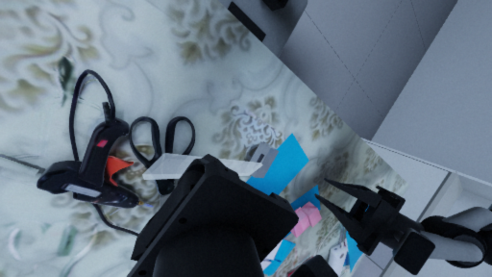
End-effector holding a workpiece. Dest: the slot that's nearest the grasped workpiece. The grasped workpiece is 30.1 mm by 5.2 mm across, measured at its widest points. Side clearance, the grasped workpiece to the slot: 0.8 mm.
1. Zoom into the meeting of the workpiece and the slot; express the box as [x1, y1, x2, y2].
[180, 110, 280, 210]
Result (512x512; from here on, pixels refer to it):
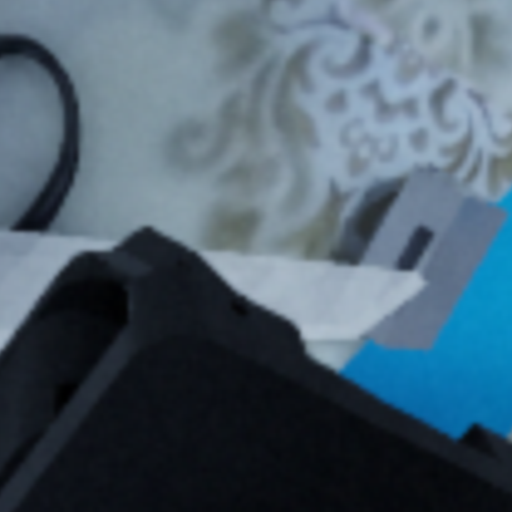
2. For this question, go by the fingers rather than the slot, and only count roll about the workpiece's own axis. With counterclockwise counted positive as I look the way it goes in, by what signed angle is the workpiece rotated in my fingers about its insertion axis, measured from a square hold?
-13.3°
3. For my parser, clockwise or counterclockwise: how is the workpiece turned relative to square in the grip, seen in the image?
clockwise
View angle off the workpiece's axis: 24.7°
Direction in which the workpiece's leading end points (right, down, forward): [0.46, 0.15, 0.87]
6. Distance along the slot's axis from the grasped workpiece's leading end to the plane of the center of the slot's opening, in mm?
Unclear from this far: roughly 0 to 13 mm. A closer look would settle it.
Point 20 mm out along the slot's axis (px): (373,263)
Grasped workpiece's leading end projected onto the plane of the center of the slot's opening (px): (391,305)
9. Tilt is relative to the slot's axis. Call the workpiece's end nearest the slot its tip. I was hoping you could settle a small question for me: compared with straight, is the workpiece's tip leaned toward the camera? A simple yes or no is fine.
No
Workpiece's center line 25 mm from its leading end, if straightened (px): (349,299)
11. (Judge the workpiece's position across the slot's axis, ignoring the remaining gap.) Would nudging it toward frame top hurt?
No
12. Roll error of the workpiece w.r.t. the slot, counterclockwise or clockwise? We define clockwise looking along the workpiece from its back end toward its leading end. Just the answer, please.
Clockwise
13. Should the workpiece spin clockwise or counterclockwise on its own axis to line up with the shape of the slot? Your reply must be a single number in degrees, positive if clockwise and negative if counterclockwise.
-23.3
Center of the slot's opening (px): (402,270)
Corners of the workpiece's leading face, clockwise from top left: (349,324), (418,271), (427,284), (357,338)
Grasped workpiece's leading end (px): (387,305)
